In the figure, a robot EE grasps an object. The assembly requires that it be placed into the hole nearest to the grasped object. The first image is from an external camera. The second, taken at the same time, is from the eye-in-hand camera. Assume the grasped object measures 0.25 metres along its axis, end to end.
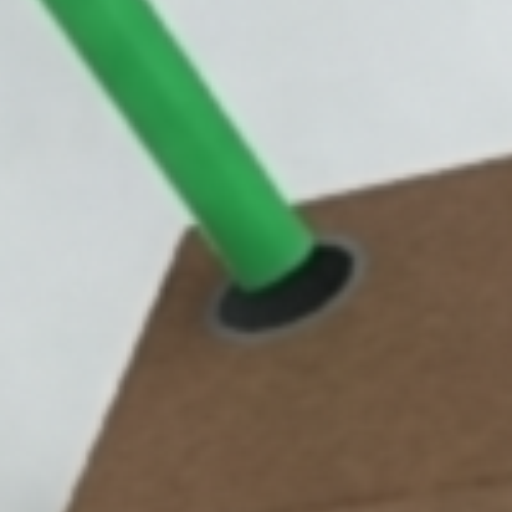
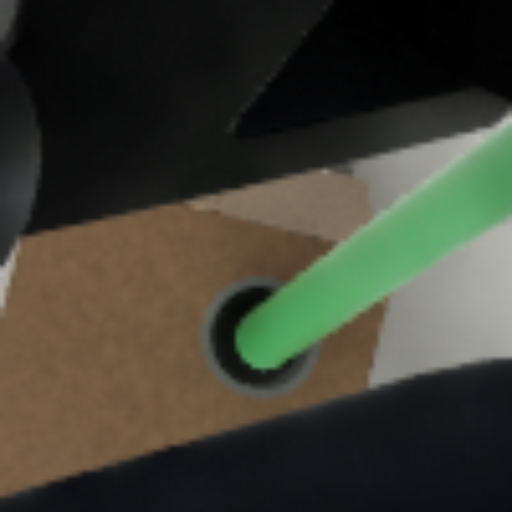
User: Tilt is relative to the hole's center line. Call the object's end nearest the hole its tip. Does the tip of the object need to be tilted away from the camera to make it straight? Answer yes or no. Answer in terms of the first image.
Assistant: yes
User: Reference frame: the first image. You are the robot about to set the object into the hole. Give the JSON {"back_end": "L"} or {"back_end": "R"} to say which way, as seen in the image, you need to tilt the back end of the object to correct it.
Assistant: {"back_end": "R"}
